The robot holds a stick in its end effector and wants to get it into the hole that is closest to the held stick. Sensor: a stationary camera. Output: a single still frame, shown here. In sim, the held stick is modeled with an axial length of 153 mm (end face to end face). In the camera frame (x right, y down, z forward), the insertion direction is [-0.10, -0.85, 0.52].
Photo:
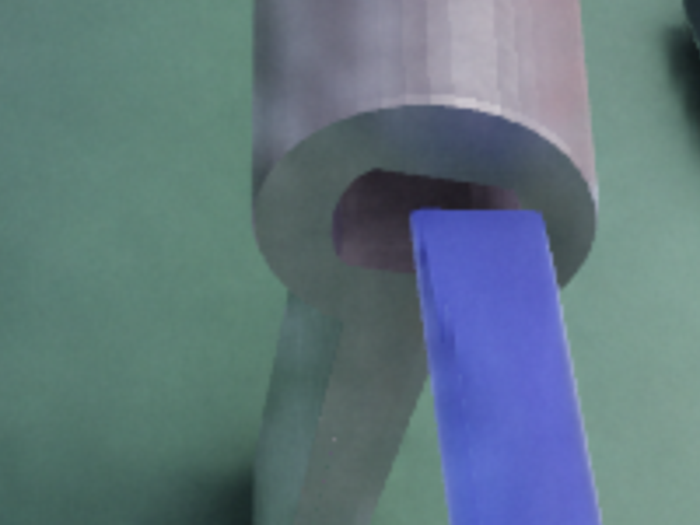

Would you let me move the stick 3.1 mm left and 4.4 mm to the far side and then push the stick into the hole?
Not yet. Swing the stick's tail end 4° left and 8° to the far side, pivoting on its leading end. Then make that move, and slide it straight in.

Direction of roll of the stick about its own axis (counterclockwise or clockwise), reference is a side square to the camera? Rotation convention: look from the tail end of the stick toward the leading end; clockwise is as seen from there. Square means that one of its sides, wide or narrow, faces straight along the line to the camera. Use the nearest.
clockwise
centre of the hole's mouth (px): (427, 227)
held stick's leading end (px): (475, 213)
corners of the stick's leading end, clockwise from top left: (409, 205), (542, 206), (540, 221), (408, 220)
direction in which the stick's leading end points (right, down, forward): [-0.17, -0.77, 0.62]
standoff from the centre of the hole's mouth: 2.9 mm
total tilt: 8°
